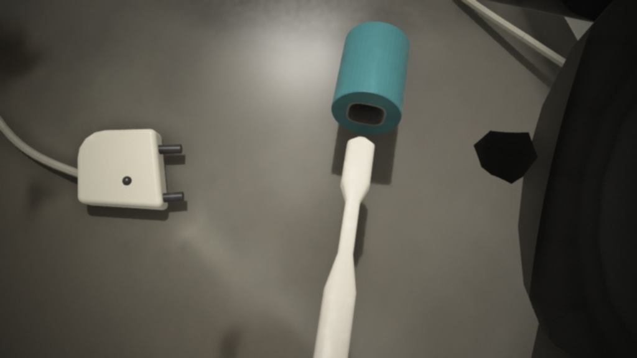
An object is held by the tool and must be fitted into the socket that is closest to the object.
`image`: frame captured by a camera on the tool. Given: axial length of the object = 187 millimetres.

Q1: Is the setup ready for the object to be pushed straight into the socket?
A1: No. Swing the object's back end 3 deg further from the camera, pivoting on its leading end. Shift the object 5 mm nearer to the camera. Then slide it straight in.
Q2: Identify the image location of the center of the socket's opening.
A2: [365, 114]
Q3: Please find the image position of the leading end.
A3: [361, 139]
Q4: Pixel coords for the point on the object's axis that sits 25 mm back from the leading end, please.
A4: [354, 187]
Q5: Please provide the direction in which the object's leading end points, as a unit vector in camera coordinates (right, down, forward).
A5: [0.16, -0.84, 0.52]
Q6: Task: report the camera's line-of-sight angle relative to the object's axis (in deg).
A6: 53
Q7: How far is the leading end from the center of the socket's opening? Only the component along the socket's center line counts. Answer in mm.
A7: 10 mm
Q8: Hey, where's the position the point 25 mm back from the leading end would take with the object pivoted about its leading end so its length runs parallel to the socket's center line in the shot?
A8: [353, 189]
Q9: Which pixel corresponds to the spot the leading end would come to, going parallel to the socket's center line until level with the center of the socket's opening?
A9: [364, 121]
